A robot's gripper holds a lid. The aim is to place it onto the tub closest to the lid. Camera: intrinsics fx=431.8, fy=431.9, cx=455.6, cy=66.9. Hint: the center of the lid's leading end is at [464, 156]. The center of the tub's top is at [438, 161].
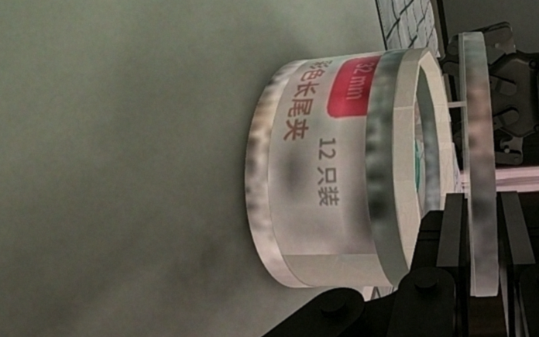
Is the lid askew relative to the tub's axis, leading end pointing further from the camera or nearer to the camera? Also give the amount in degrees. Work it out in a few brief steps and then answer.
If it were straight, the lid would be seen about 84° from end-on
It's seen about 89° from end-on
Its tail end leans 89 - 84 = 5° further from the camera, so its leading end points nearer to the camera
Final answer: Nearer, 5°

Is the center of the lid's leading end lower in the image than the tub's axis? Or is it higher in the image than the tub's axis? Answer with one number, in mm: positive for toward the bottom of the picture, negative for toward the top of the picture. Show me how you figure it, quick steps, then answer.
Leading end at [464, 156], tub at [438, 161]
Gap along the axis ≈ 12.8 mm
Pushed straight on, it lands at [434, 158]
Its miss has a component of 3.2 px toward the top of the picture
Scale that way ≈ 2.4 px/mm
Offset = 3.2 / 2.4 = 1.3 mm
Final answer: -1.3

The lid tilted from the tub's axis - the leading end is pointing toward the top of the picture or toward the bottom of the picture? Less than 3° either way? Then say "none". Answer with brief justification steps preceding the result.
Leading end at [464, 156]
10 mm back along its center line: [488, 155]
If it were straight, that would be at [488, 155]
The difference has a component of 0.6 px toward the bottom of the picture
At about 2.49 px/mm, that's 0.6 / 2.49 = 0.2 mm
Its tail end leans asin(0.2 / 10) = 1° that way, so its leading end points toward the top of the picture
Final answer: none
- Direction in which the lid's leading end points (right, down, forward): [-1.00, 0.05, 0.02]
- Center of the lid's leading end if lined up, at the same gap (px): [467, 159]
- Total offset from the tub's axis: 9.4 mm
